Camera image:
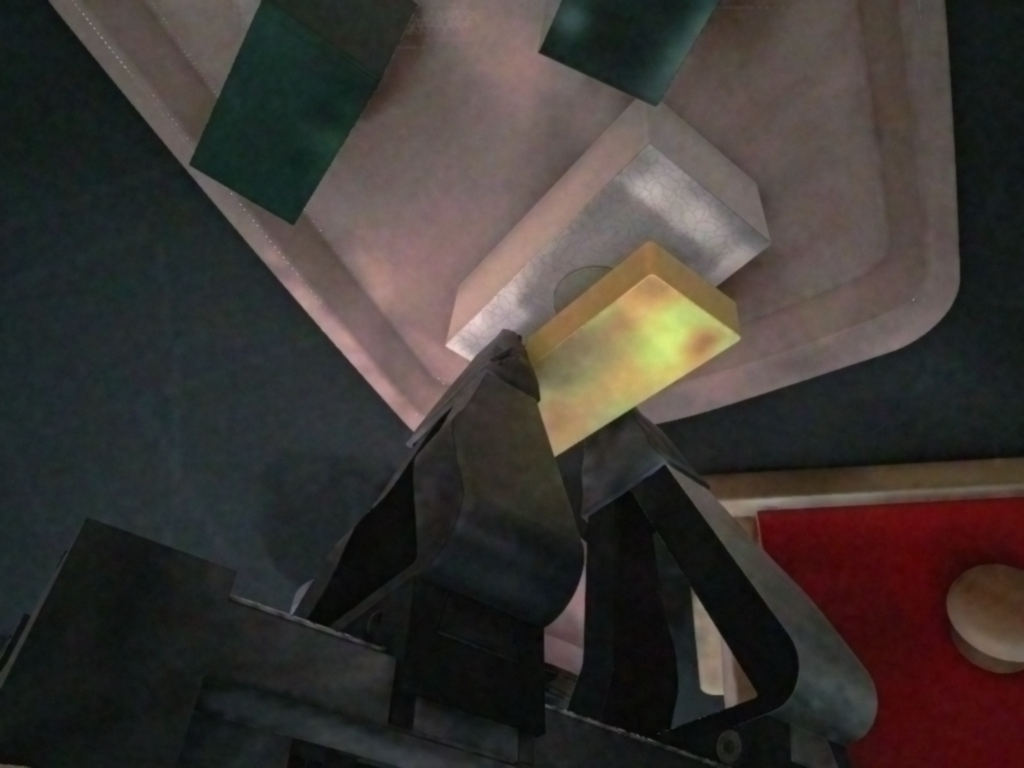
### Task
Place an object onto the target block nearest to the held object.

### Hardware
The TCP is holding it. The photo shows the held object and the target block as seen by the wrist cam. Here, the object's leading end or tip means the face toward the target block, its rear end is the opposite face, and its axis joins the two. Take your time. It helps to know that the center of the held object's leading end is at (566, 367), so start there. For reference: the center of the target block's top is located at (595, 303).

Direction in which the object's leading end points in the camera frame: [0.09, -0.76, 0.64]
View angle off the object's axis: 49°

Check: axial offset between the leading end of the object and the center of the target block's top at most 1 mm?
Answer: No
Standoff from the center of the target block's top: 11 mm
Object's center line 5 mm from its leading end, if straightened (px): (565, 383)
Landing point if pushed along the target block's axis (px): (568, 334)

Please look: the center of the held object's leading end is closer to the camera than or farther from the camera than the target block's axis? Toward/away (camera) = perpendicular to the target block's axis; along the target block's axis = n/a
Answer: Farther

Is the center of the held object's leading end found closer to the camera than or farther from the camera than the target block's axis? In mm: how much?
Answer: Farther, 10 mm

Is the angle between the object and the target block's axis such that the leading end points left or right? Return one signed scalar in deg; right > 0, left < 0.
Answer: 0

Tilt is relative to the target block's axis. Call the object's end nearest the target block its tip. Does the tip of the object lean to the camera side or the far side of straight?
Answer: It leans to the camera side, by 4°.
